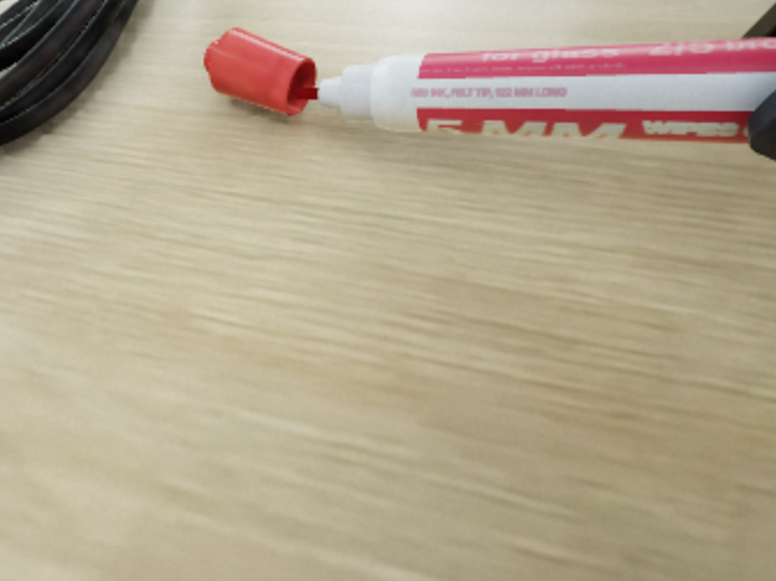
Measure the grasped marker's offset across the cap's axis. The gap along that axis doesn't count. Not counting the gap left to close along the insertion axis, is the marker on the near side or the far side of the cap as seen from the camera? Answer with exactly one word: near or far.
near
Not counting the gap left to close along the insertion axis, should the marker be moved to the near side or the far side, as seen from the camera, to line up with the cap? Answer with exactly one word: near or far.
far
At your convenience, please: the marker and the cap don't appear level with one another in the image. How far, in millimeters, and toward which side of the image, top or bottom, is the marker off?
Toward the bottom, 1.7 mm
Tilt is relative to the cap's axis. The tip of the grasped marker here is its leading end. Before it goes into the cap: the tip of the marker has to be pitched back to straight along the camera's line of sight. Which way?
Toward the lens
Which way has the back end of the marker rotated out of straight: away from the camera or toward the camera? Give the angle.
Toward the camera, 2°
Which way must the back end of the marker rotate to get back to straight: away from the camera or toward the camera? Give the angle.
Away from the camera, 2°
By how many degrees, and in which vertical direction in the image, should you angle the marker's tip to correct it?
18° up
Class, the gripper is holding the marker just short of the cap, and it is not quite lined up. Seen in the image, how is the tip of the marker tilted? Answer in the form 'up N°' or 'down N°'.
down 18°
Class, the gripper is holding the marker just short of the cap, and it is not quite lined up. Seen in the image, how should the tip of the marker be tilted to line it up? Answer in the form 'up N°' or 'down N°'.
up 18°
